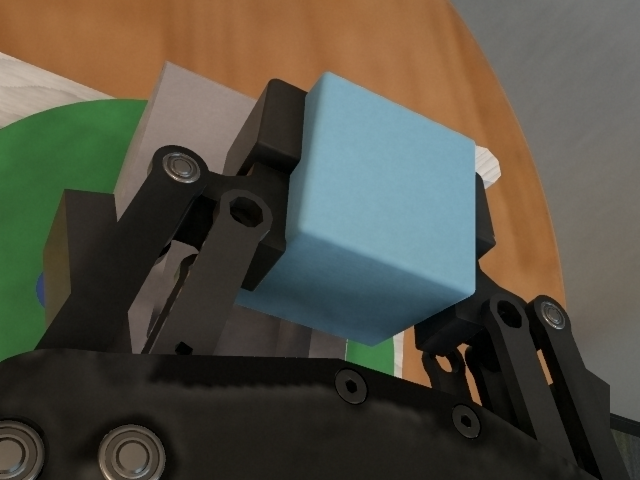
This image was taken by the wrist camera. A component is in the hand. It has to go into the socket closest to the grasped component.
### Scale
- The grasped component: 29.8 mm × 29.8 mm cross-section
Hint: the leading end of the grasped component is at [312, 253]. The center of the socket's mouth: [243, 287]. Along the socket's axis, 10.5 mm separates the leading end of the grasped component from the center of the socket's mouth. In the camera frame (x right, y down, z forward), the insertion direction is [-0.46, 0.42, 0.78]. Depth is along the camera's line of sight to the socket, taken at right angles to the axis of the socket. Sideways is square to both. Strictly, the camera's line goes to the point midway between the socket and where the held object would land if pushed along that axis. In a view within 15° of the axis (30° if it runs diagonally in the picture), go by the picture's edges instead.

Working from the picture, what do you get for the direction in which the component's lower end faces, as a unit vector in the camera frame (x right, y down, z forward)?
[-0.46, 0.40, 0.79]

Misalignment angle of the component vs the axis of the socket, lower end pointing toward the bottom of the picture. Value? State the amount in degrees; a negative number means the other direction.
-1

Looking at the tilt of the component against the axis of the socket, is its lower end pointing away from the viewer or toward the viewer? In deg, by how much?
1° away

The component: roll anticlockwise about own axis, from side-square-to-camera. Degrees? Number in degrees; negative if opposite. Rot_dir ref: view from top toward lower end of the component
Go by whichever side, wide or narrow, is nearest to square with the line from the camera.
+35

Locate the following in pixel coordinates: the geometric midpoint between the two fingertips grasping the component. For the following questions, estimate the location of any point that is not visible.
[356, 172]

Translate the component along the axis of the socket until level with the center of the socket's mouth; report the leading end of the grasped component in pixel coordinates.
[288, 275]

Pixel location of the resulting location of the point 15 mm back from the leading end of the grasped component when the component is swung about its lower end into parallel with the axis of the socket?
[351, 218]

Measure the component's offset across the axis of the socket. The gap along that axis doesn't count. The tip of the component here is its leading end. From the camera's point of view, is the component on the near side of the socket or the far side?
The far side.

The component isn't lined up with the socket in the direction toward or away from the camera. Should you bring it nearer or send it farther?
Nearer

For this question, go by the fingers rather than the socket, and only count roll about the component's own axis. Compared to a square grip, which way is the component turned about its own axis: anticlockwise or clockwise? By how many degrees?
1° anticlockwise

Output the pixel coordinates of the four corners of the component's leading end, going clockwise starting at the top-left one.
[253, 161], [384, 214], [373, 349], [222, 301]
